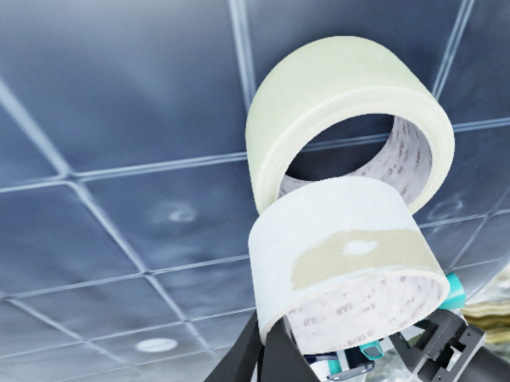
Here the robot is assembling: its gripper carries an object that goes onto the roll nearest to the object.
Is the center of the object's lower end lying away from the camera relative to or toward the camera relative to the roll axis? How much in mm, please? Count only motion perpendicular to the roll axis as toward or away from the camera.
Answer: away, 22 mm
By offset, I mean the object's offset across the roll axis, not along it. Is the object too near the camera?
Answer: No
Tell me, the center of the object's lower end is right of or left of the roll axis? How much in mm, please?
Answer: left, 22 mm
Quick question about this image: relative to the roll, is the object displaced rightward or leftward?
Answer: It's displaced leftward.
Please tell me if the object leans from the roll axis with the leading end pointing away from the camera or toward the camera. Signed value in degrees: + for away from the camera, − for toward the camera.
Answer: -1
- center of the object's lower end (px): (327,235)
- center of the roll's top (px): (355,188)
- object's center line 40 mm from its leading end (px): (350,303)
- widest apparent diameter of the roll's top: 212 px
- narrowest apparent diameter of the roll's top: 141 px
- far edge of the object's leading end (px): (344,268)
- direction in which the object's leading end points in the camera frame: [-0.21, -0.79, 0.58]
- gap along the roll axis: 5 mm
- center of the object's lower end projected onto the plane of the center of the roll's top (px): (325,228)
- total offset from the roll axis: 31 mm
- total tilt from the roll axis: 1°
